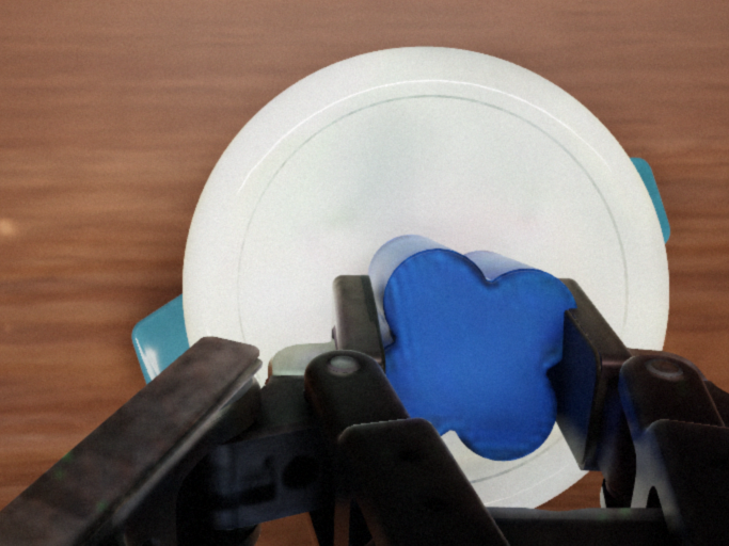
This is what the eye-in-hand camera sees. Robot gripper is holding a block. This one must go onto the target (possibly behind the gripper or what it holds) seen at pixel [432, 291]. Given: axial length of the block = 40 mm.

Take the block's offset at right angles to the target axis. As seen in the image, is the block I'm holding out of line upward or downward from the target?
downward
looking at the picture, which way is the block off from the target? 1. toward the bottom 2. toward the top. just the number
1
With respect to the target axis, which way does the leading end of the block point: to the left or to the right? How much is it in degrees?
1.0 deg right
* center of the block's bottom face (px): (437, 319)
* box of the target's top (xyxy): [198, 60, 661, 524]
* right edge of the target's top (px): (662, 291)
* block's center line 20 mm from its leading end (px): (452, 335)
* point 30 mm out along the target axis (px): (457, 300)
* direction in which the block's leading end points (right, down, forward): [-0.02, -0.07, 1.00]
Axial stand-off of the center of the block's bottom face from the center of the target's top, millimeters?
Unclear when looking along the axis: roughly 0 to 5 mm. A side view would help.
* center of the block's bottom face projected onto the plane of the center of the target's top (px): (436, 319)
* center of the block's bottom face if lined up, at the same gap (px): (433, 292)
